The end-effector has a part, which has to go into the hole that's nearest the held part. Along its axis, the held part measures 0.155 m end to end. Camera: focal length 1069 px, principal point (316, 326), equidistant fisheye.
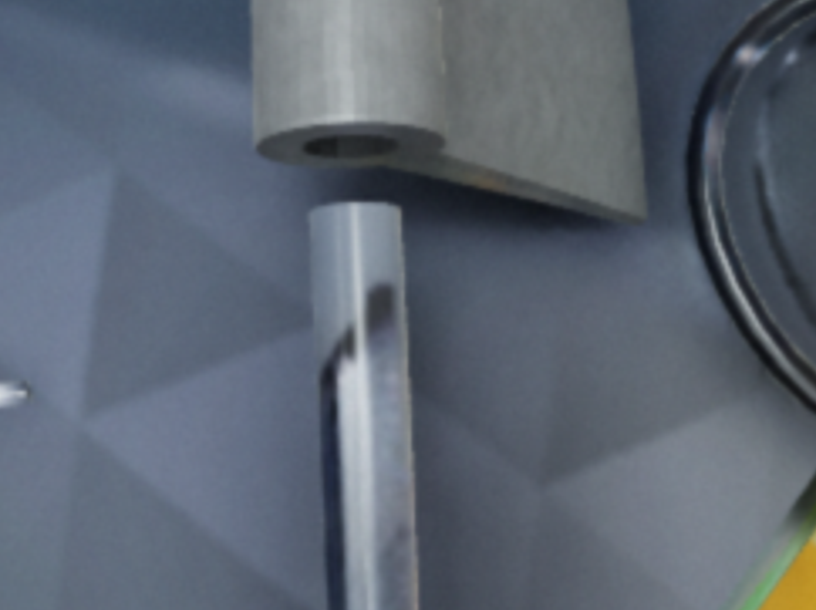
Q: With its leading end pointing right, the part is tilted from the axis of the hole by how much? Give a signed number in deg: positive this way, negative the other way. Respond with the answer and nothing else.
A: -1
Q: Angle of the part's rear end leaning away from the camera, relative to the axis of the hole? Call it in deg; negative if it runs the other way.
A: 0
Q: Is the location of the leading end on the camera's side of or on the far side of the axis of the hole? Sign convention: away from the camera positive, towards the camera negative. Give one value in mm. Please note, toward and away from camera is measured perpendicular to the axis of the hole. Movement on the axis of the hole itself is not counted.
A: -1.1
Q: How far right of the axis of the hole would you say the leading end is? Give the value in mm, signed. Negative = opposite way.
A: 0.1
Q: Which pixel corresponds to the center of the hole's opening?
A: (350, 146)
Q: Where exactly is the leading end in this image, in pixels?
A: (354, 210)
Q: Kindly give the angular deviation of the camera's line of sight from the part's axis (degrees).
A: 79
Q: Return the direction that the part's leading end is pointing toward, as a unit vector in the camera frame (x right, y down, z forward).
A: [-0.04, -1.00, 0.08]
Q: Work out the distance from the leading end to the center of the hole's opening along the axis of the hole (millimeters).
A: 5.4
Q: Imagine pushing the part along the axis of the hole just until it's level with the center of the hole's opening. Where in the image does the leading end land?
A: (352, 143)
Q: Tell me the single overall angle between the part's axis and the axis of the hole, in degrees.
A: 1
